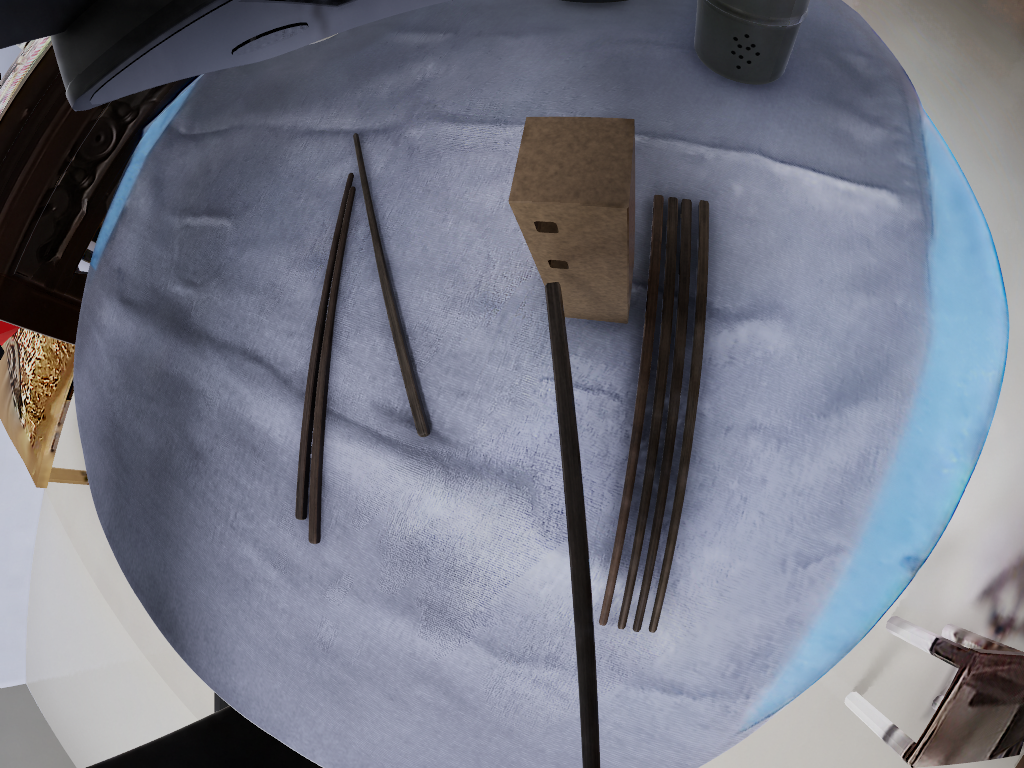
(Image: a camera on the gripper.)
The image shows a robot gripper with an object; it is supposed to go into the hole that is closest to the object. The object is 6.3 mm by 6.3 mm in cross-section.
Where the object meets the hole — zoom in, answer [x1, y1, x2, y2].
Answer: [490, 230, 630, 370]
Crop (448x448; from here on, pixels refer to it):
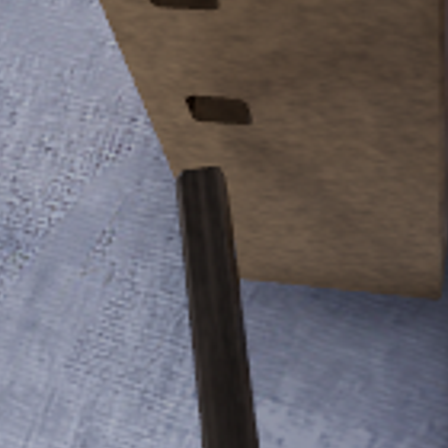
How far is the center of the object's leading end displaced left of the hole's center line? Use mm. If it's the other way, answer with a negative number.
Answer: +1.1
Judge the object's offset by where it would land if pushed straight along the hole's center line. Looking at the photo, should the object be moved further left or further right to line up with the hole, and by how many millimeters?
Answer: Further right, 1.1 mm
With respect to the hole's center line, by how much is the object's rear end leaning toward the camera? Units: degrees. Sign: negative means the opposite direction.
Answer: +17.5
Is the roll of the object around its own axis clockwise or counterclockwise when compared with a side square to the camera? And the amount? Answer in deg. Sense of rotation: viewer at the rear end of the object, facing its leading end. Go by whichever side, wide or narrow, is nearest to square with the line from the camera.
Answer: Can't tell exactly from this view: somewhere between 19.0° clockwise and 11.0° counterclockwise. I'd look again from closer, or from another side.
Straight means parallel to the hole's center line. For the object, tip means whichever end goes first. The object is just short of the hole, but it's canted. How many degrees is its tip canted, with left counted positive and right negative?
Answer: +12.2°
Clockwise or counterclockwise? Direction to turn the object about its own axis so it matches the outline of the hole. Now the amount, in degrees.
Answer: Hard to tell from this view: probably between 17.0° clockwise and 13.0° counterclockwise. I'd look again from closer, or from another side.
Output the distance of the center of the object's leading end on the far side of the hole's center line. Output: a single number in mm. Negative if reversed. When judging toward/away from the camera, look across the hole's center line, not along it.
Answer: -8.1
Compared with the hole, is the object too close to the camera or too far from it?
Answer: Too close
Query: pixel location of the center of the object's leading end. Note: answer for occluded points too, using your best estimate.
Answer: [200, 176]
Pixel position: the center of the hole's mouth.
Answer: [219, 110]
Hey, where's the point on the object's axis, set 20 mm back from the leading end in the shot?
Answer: [216, 308]
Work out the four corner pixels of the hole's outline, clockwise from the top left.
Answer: [183, 94], [246, 98], [253, 125], [193, 121]
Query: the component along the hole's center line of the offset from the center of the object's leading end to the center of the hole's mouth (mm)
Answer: 13.1 mm
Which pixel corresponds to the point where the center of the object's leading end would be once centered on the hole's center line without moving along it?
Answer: [205, 200]
